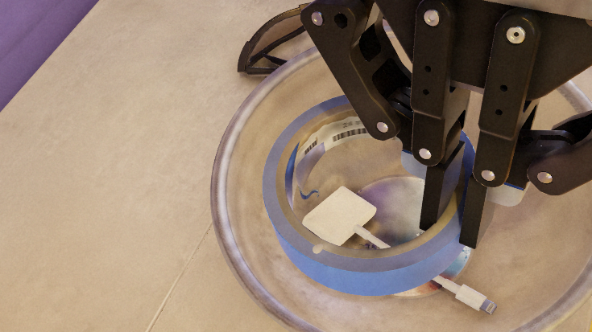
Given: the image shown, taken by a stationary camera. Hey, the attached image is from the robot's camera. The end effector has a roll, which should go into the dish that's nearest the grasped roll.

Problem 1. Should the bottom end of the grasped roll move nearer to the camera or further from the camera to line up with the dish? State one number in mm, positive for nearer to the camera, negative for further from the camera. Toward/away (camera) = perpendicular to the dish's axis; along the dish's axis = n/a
-21.3
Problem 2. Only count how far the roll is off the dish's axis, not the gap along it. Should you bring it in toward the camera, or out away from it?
Out away from it
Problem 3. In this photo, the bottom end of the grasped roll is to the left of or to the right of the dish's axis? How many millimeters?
Left, 16.2 mm
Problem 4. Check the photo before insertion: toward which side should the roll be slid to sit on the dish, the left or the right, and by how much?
The right, 16.2 mm
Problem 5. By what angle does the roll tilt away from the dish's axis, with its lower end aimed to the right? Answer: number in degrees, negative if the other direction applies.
-0.1
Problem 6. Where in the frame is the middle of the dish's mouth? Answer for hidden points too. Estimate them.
(402, 163)
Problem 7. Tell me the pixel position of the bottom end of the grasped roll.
(370, 200)
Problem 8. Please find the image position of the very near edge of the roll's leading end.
(373, 296)
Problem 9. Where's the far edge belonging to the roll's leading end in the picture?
(367, 121)
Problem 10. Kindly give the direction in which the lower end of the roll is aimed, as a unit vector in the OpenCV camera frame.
[0.17, 0.57, 0.80]
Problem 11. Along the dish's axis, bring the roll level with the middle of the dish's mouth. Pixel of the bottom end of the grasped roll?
(370, 201)
